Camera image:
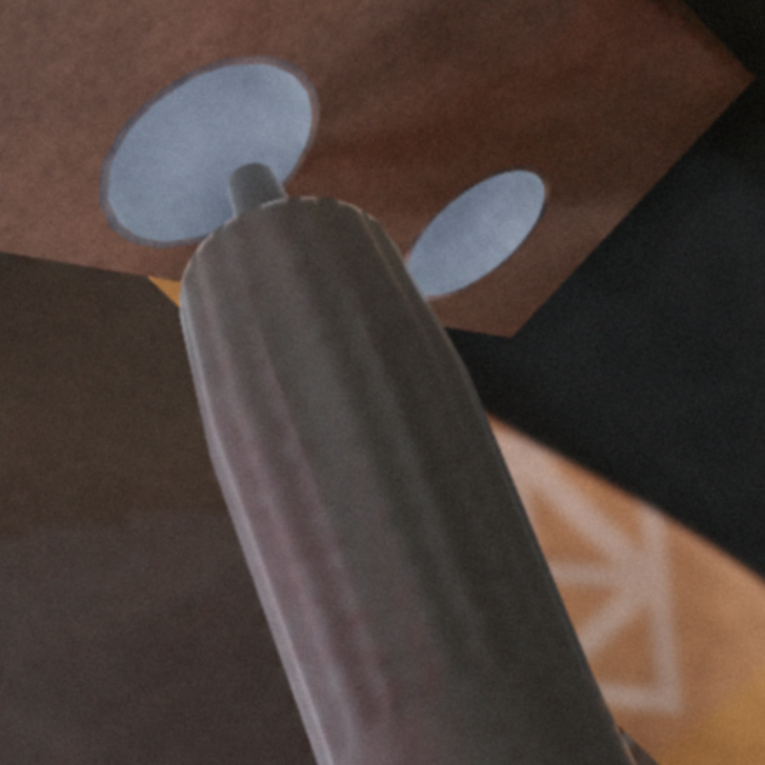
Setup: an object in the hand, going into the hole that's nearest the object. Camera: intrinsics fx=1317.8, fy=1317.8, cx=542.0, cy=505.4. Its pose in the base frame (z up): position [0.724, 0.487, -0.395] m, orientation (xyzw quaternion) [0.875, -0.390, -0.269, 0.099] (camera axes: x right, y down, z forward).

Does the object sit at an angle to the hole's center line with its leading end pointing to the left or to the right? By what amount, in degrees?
11 degrees right
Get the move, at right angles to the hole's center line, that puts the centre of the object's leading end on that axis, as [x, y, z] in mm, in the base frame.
[0.1, 1.1, 3.5]
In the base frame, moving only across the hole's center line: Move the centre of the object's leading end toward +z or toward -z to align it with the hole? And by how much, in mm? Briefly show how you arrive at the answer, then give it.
Move to the right ≈ -2.1 mm, along [0.80, -0.18, -0.57]
Move further from the camera ≈ -3.0 mm, along [-0.60, -0.24, -0.77]
z: -2.1 × -0.57 + -3.0 × -0.77 = 3.5 mm
So: 3.5 mm +z
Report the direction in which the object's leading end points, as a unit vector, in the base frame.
[-0.01, 0.80, -0.60]
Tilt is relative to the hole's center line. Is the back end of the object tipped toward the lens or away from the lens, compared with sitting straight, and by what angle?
Toward the lens, 16°
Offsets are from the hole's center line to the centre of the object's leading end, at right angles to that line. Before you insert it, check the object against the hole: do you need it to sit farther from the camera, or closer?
Closer
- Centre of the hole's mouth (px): [213, 156]
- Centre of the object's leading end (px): [252, 183]
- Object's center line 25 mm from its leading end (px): [298, 304]
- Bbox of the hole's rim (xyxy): [108, 64, 311, 240]
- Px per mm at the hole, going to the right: 7.2
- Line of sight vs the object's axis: 41 degrees
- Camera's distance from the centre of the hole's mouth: 19.6 cm
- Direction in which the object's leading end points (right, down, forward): [-0.36, -0.77, 0.53]
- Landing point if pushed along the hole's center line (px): [233, 158]
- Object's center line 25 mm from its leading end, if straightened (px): [349, 310]
